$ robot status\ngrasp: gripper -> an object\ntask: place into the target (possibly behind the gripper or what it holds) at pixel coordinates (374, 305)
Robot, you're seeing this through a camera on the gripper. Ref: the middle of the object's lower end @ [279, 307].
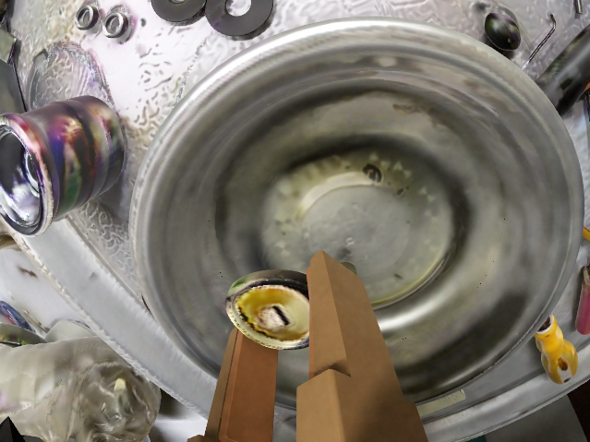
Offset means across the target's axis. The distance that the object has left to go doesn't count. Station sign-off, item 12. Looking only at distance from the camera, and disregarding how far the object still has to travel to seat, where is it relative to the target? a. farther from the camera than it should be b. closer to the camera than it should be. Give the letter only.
b

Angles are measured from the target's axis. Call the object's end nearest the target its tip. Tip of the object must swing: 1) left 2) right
2

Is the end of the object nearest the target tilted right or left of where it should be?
left

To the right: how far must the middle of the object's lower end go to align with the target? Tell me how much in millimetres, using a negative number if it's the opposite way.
25.7

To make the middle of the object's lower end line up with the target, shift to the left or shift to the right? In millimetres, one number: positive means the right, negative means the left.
25.7

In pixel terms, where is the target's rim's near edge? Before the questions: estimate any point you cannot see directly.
[385, 51]

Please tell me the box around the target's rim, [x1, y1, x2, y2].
[152, 54, 567, 407]

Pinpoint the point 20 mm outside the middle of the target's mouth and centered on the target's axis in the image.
[383, 364]

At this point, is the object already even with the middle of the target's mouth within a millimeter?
No

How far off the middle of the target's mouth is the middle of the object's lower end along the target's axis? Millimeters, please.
4.1 mm

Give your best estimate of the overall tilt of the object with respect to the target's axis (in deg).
4
